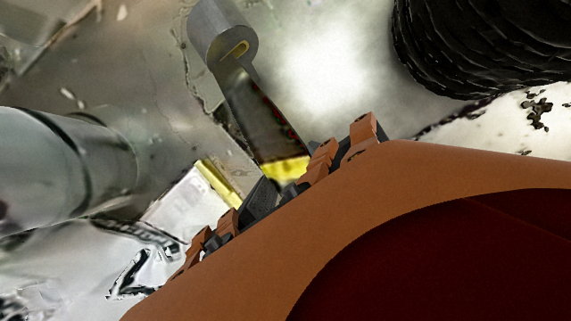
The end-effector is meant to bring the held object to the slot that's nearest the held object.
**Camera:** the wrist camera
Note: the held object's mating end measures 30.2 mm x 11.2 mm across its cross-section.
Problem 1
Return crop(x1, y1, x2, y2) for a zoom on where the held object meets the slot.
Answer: crop(150, 20, 290, 160)
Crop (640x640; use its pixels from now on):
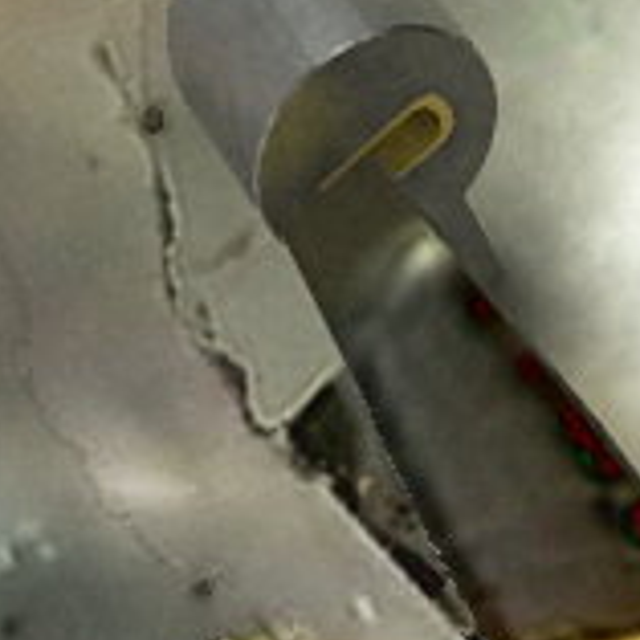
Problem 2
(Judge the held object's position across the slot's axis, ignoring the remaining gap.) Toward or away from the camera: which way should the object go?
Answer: Away from the camera
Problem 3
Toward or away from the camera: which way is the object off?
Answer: Toward the camera
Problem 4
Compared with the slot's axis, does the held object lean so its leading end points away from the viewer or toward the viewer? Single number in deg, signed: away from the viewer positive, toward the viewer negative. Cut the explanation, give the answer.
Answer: 6
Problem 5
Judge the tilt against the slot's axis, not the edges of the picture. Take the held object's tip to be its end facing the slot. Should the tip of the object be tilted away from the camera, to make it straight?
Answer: No
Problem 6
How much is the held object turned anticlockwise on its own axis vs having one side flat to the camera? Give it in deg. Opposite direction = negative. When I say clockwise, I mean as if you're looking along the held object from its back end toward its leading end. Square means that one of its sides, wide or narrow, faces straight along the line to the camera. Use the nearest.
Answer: 10
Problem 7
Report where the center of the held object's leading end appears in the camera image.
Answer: [336, 203]
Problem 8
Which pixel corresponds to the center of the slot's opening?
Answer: [384, 161]
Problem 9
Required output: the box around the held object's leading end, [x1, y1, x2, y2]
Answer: [280, 152, 390, 251]
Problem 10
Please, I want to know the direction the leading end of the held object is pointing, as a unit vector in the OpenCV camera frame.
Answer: [-0.54, -0.83, 0.13]
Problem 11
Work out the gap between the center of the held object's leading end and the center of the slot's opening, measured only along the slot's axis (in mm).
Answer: 12.0 mm
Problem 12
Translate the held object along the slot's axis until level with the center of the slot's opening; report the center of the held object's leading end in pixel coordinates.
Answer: [305, 158]
